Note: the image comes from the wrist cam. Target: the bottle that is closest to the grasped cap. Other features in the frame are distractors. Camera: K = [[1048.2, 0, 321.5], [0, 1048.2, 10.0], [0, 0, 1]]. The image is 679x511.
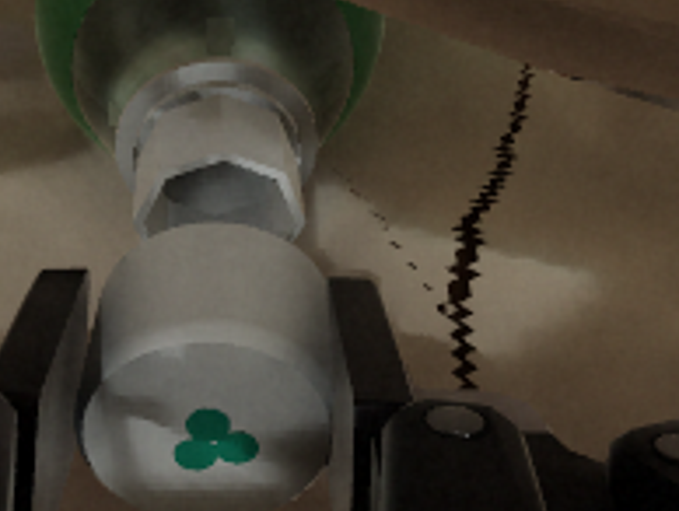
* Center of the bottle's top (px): (219, 223)
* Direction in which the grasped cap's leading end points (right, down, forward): [-0.03, -0.42, 0.90]
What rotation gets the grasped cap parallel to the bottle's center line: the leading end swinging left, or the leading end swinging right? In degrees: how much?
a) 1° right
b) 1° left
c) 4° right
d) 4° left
d
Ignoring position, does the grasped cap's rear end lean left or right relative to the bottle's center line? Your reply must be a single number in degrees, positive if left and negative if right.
4
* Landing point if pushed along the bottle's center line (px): (215, 221)
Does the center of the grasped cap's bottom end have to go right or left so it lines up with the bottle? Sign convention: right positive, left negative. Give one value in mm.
1
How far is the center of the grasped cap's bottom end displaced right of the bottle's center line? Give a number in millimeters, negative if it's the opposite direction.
-1
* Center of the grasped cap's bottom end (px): (217, 318)
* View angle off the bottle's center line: 39°
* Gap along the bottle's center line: 19 mm
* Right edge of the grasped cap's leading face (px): (334, 318)
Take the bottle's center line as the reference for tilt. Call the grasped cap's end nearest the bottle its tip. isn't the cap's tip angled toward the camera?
no
